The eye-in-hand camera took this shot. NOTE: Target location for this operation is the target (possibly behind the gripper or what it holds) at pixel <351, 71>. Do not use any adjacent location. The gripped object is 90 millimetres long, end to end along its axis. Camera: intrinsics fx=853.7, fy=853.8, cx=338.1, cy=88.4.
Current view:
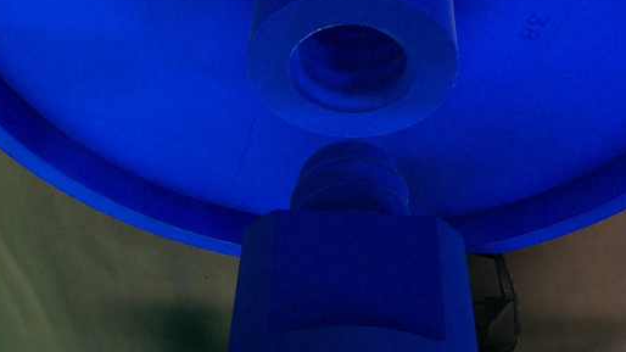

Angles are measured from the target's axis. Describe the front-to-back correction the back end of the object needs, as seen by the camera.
Leaning away from the camera

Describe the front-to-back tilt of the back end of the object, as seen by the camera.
Leaning toward the camera

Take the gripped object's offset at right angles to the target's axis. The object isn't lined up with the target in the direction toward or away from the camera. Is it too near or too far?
Too far

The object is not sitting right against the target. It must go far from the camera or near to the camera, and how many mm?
Near to the camera, by 4.5 mm.
